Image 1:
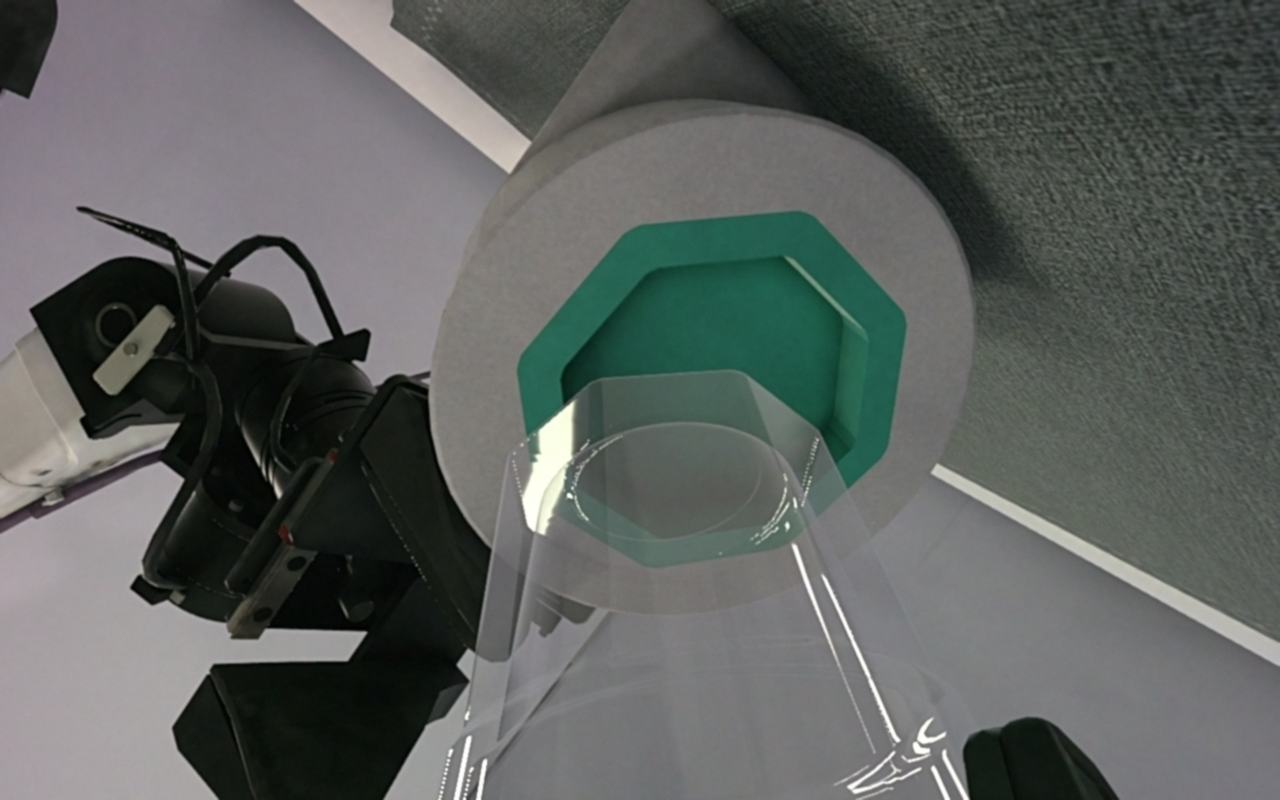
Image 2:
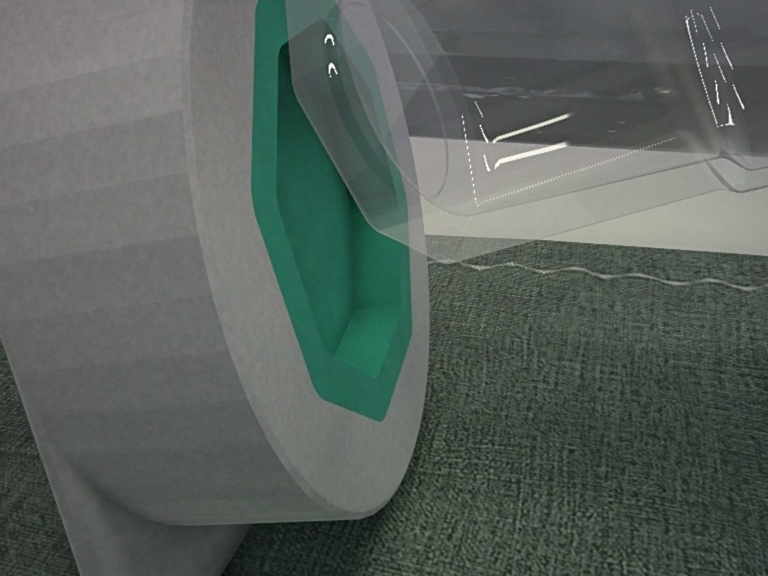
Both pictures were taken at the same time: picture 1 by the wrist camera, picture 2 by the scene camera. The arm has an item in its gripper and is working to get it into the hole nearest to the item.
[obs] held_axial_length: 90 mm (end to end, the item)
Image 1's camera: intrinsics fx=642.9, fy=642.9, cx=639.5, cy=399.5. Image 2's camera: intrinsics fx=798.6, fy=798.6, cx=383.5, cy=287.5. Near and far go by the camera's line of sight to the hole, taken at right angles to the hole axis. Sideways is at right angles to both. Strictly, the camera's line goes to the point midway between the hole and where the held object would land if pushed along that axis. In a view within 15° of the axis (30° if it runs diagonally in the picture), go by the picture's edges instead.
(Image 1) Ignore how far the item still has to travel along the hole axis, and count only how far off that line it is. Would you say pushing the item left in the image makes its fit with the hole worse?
Yes
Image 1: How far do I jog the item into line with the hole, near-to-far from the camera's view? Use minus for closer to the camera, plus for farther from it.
-2.6 mm
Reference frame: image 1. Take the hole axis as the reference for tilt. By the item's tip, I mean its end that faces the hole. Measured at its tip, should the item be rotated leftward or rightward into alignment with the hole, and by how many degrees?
Leftward, 11°
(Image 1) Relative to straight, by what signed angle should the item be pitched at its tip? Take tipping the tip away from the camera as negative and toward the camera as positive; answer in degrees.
-13°
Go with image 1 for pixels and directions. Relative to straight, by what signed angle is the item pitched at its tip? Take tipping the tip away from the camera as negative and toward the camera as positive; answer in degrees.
+13°
